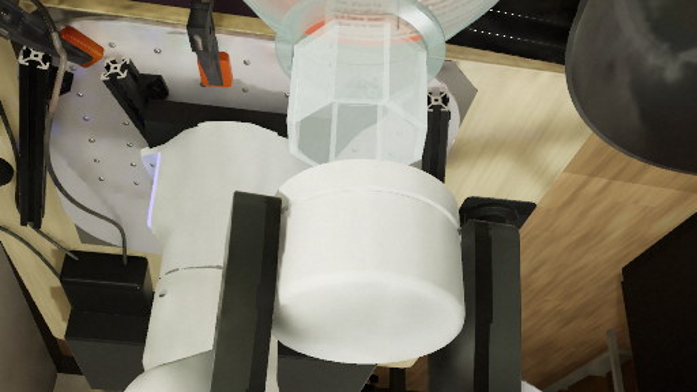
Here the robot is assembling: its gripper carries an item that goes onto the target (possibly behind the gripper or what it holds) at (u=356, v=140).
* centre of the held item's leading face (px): [364, 215]
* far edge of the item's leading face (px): [362, 263]
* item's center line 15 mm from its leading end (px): [362, 295]
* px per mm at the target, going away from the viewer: 3.2
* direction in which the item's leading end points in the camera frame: [0.03, -0.81, 0.58]
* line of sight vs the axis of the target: 55 deg
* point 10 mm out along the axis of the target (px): [354, 189]
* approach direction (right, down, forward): [0.04, -0.86, 0.51]
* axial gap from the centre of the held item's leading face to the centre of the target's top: 15 mm
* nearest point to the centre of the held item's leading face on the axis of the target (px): [353, 214]
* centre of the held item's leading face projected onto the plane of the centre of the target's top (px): [366, 141]
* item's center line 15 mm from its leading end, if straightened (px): [361, 299]
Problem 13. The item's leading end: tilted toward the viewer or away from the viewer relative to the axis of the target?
away
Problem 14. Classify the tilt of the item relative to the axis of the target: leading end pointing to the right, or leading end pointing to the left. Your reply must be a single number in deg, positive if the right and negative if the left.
0
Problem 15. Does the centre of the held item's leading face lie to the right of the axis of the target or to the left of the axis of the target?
right
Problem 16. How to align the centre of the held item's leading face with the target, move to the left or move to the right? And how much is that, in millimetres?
left, 2 mm
